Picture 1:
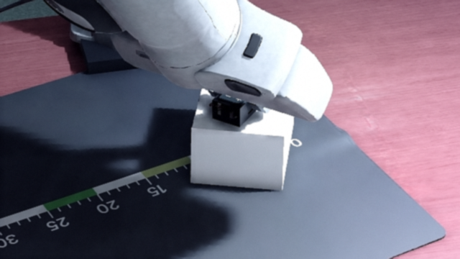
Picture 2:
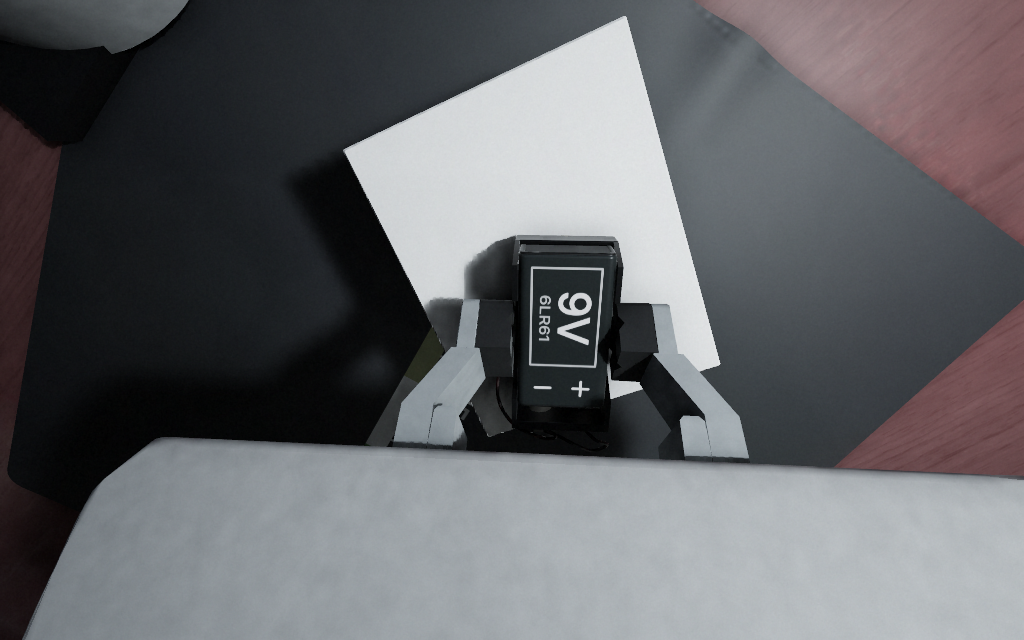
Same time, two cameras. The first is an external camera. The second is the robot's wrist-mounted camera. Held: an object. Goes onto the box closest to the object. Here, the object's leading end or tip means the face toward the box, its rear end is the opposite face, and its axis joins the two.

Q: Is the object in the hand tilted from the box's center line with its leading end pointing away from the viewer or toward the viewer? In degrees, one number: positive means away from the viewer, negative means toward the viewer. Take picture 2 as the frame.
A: 1
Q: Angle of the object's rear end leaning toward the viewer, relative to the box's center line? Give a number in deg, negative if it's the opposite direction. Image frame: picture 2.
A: 1
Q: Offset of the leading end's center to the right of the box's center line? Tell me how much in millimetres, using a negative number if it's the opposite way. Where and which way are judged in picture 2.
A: 3.5
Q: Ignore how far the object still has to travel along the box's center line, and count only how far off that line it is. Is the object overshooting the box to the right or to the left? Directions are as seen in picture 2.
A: right
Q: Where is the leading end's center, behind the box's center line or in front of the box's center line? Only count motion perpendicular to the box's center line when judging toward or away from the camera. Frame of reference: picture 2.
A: behind
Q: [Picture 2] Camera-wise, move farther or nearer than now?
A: Nearer
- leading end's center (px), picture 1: (240, 108)
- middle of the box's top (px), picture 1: (244, 98)
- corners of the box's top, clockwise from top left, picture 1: (207, 63), (296, 70), (284, 135), (190, 128)
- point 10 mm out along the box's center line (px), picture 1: (244, 89)
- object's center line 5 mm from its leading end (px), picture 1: (240, 103)
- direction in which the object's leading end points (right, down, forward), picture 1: [0.00, 0.82, 0.57]
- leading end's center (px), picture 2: (561, 321)
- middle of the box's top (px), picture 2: (544, 265)
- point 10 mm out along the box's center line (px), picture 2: (544, 274)
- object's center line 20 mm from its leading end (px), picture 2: (563, 347)
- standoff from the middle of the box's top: 1.9 mm
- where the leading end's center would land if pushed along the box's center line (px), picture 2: (560, 319)
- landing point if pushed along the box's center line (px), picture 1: (240, 109)
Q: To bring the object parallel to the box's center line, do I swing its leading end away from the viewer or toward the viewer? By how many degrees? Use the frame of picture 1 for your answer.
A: away, 1°
